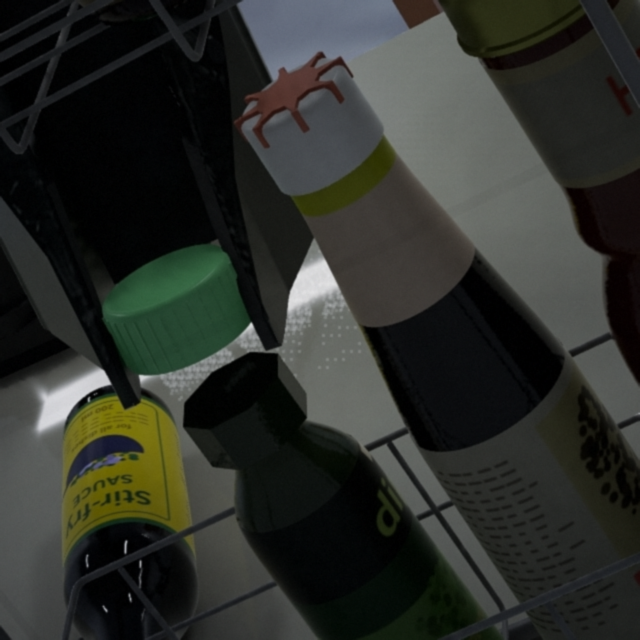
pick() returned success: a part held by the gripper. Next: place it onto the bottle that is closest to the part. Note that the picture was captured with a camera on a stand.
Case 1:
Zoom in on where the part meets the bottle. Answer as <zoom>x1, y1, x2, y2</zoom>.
<zoom>60, 230, 330, 500</zoom>
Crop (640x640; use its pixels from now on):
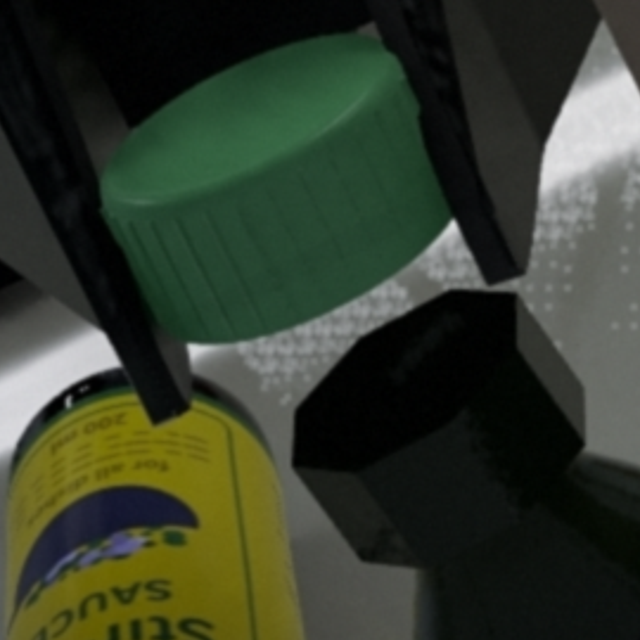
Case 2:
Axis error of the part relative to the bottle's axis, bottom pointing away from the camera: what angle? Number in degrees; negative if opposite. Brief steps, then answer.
If it were straight, the part would be seen about 66° from end-on
It's seen about 69° from end-on
Its top leans 69 - 66 = 3° away from the camera, so its bottom points towards the camera
Final answer: -3
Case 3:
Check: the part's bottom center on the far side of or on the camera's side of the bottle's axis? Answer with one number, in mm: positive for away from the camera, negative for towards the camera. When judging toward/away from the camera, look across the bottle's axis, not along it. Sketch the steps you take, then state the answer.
Bottom at [314, 254], bottle at [401, 379]
Gap along the axis ≈ 18.0 mm
Pushed straight on, it lands at [400, 375]
Its miss has a component of 3.4 px away from the camera
Scale that way ≈ 3.94 px/mm
Offset = 3.4 / 3.94 = 0.9 mm
Final answer: 0.9
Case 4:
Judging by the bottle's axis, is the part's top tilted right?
Yes
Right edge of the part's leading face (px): [463, 175]
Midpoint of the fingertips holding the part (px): [296, 252]
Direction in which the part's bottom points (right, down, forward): [0.40, 0.84, 0.37]
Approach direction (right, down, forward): [0.50, 0.75, 0.43]
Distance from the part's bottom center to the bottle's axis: 0.9 mm
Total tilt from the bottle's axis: 9°
